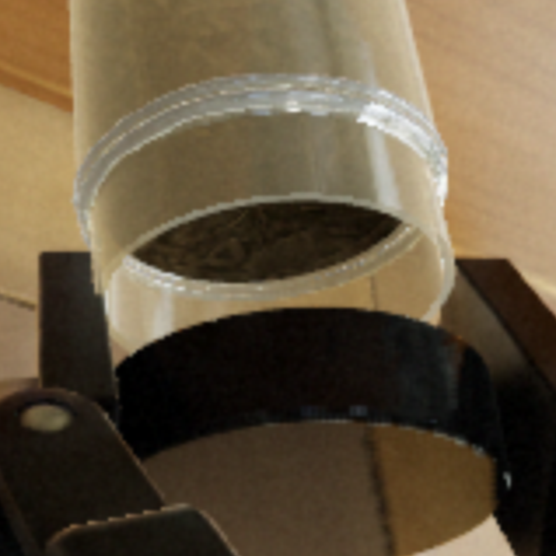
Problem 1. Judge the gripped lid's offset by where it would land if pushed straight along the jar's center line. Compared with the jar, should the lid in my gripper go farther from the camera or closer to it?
It should go closer to the camera.

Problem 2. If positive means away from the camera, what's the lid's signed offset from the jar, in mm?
+11 mm

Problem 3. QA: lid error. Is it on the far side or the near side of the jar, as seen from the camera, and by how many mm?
Far side, 11 mm
